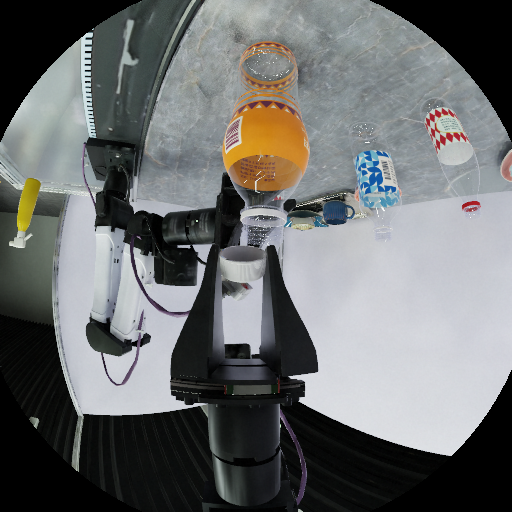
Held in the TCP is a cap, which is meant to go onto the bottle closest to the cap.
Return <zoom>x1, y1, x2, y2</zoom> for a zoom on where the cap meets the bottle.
<zoom>170, 190, 310, 330</zoom>
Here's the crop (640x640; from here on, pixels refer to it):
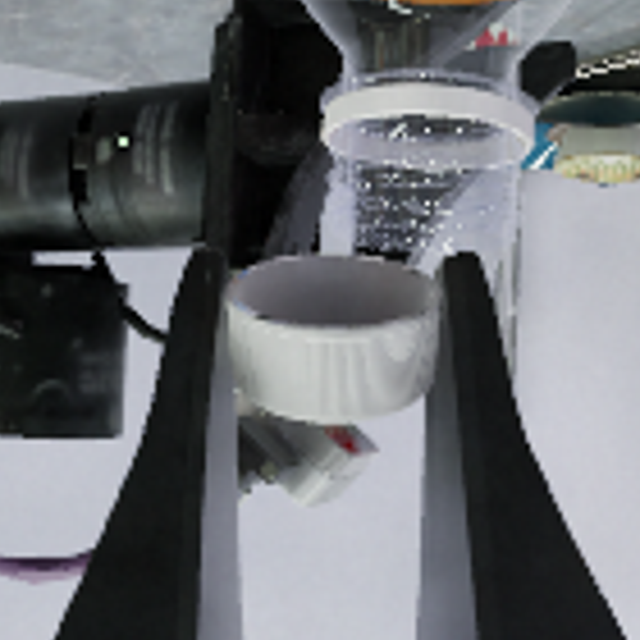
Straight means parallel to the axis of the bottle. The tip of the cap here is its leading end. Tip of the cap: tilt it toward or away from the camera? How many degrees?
Away, 27°
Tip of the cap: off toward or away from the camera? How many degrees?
Toward, 27°
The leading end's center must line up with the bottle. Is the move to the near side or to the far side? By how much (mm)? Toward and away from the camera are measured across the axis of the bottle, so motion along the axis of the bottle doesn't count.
Can't tell exactly from this view: probably between 9.0 mm to the near side and 7.0 mm to the far side. A closer look or another angle would help.
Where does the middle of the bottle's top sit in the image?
(425, 240)
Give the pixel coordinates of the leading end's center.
(334, 287)
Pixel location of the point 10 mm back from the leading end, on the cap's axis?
(333, 352)
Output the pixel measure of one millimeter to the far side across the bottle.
1.2
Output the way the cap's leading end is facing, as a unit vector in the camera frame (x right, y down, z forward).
[0.04, -0.93, -0.37]
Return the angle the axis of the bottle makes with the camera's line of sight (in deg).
81°
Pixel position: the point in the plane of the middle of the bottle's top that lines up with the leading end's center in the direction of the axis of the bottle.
(336, 238)
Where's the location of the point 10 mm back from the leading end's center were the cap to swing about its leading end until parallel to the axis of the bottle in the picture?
(330, 359)
